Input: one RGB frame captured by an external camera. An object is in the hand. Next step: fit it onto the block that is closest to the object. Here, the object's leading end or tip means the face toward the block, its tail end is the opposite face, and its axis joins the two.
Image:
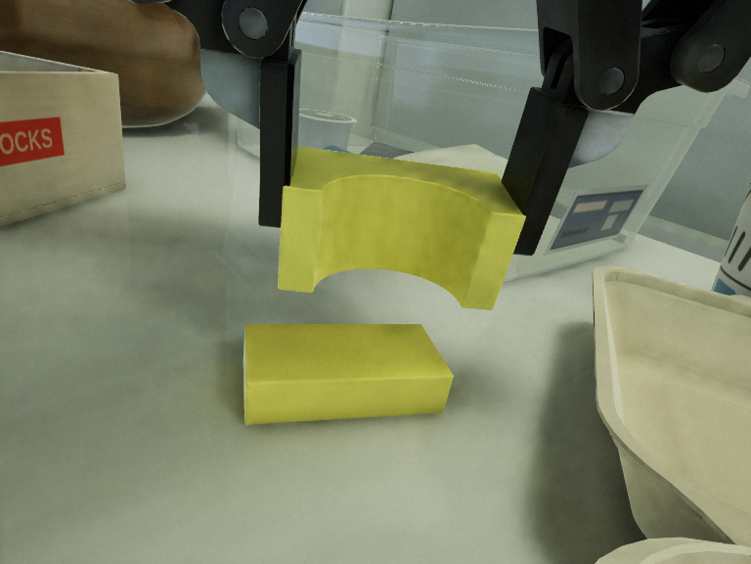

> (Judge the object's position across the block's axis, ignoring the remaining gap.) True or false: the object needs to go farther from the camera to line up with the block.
False
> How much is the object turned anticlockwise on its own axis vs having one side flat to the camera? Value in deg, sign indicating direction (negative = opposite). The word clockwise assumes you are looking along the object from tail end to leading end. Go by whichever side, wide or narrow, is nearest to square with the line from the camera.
9.2
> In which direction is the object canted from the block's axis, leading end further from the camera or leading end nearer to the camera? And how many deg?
7.7° further
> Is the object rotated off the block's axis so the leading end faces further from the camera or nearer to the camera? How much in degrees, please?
7.7° further
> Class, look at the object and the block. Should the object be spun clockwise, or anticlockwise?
anticlockwise
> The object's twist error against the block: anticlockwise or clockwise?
The twist error is clockwise.
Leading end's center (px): (385, 272)
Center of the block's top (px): (347, 348)
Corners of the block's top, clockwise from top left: (244, 322), (422, 322), (456, 376), (245, 383)
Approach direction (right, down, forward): [-0.16, 0.89, 0.43]
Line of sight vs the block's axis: 56.0°
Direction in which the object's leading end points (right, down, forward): [-0.15, 0.82, 0.55]
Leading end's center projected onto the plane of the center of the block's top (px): (372, 339)
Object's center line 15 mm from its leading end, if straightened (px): (394, 224)
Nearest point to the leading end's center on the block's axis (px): (358, 278)
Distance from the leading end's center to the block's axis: 10 mm
